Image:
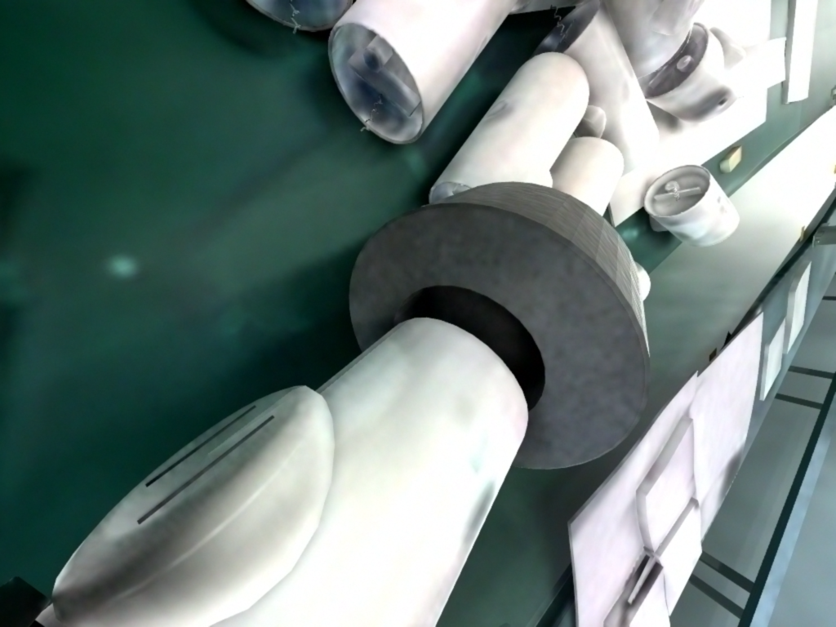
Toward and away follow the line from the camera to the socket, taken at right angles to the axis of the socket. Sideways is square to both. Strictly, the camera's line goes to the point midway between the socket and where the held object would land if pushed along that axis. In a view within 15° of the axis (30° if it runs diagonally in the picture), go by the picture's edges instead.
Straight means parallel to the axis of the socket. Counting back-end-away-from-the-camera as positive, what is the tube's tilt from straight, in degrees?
6 degrees
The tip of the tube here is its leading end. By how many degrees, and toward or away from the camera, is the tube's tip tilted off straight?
6 degrees, toward the camera.
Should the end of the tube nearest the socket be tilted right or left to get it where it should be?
left
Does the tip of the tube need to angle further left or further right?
Further left
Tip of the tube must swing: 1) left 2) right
1
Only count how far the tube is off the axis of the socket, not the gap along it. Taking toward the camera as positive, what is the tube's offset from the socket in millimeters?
-5.4 mm
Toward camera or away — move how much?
5.4 mm toward the camera.
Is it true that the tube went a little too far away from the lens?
Yes
